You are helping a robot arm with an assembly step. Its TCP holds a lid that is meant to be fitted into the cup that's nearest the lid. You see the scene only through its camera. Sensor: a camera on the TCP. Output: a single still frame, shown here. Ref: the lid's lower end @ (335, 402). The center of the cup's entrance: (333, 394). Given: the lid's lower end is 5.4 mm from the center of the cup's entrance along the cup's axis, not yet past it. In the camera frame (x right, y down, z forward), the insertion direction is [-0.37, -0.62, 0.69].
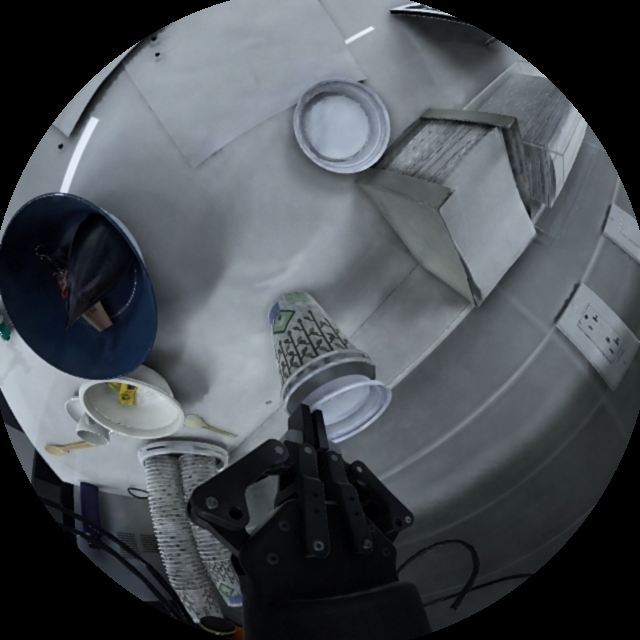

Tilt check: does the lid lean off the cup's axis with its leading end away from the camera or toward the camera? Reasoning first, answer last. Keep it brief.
If it were straight, the lid would be seen about 66° from end-on
It's seen about 63° from end-on
Its rear end leans 66 - 63 = 3° toward the camera, so its leading end points away from the camera
=> Away
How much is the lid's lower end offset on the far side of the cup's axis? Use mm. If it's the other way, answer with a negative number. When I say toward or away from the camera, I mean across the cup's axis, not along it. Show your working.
Leading end at (335, 402), cup at (333, 394)
Gap along the axis ≈ 5.4 mm
Pushed straight in, it lands at (333, 397)
Its miss has a component of 3.3 px away from the camera
Scale that way ≈ 0.48 px/mm
Offset = 3.3 / 0.48 = 6.9 mm
=> 6.9
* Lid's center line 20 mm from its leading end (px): (345, 420)
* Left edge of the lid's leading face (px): (298, 421)
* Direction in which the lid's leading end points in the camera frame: [-0.38, -0.56, 0.73]
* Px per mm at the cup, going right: 1.1
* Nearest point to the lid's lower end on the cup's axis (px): (335, 399)
